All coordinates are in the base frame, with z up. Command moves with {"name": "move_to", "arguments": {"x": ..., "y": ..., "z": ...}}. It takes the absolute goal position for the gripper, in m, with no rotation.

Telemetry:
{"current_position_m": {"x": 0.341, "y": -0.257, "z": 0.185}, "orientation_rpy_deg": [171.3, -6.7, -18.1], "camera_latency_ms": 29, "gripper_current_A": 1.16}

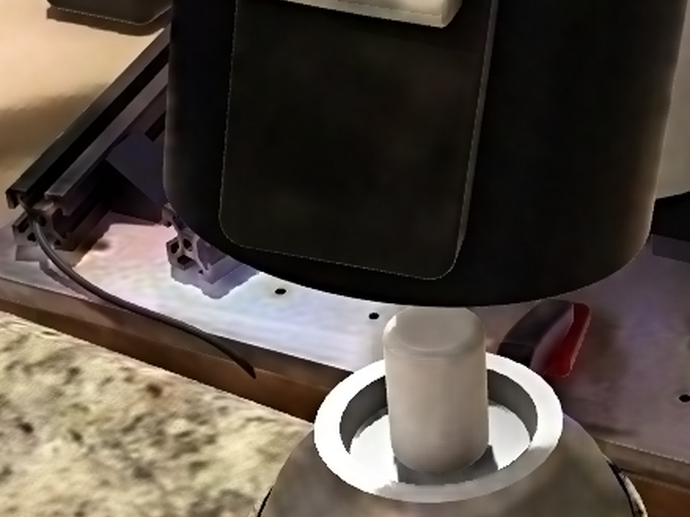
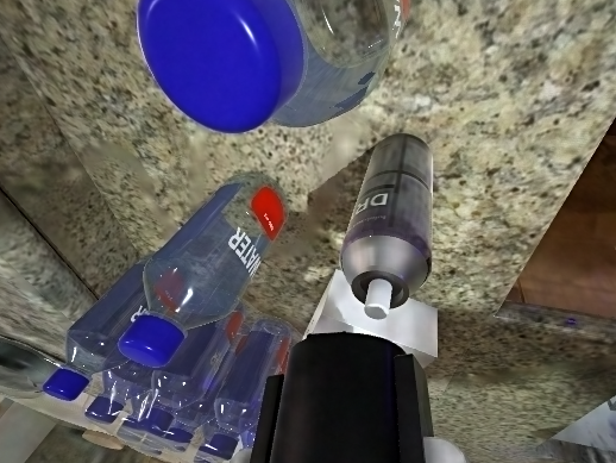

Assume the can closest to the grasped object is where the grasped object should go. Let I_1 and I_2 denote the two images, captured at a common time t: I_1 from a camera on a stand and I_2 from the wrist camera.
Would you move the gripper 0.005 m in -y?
{"name": "move_to", "arguments": {"x": 0.341, "y": -0.262, "z": 0.185}}

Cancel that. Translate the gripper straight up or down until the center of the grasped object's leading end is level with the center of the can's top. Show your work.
Now at {"x": 0.341, "y": -0.257, "z": 0.185}
Move by {"x": 0.000, "y": 0.000, "z": -0.024}
x: 0.341 + 0.000 = 0.341
y: -0.257 + 0.000 = -0.257
z: 0.185 - 0.024 = 0.161
Final answer: {"name": "move_to", "arguments": {"x": 0.341, "y": -0.257, "z": 0.161}}

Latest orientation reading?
[171.3, -6.7, -18.1]
